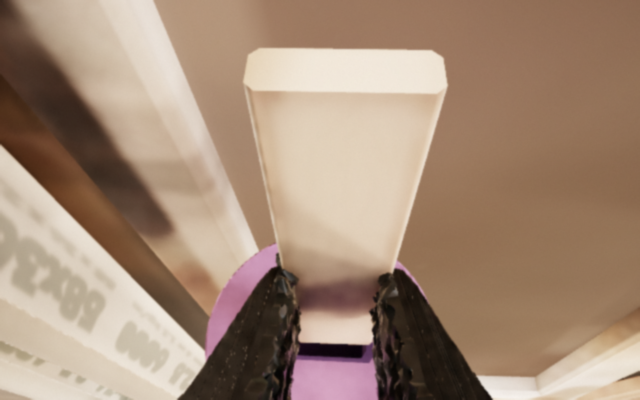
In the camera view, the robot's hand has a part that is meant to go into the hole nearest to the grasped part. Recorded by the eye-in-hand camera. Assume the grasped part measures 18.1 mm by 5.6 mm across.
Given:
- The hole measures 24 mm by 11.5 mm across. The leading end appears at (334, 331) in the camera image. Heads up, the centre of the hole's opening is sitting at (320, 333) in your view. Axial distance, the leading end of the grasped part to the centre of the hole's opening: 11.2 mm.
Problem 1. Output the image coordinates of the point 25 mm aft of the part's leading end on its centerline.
(336, 293)

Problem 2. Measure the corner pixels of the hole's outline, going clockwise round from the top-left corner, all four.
(277, 310), (366, 314), (366, 358), (273, 354)

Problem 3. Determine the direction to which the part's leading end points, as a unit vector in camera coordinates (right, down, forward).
[0.02, 0.54, 0.84]

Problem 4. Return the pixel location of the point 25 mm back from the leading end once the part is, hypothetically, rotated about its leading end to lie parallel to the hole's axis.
(334, 293)

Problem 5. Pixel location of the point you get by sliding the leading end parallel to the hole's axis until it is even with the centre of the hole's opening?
(335, 344)

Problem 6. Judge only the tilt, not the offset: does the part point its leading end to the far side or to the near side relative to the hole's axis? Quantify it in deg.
0°

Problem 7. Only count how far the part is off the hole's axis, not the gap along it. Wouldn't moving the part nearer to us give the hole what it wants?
No

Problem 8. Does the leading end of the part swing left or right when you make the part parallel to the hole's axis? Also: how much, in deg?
1° right

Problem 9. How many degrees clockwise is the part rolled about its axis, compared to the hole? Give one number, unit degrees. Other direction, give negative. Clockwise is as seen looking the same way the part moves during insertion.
-1

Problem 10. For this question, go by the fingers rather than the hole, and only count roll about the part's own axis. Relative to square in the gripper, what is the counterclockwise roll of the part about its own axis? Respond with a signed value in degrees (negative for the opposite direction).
-1

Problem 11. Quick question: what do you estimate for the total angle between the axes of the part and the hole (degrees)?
1
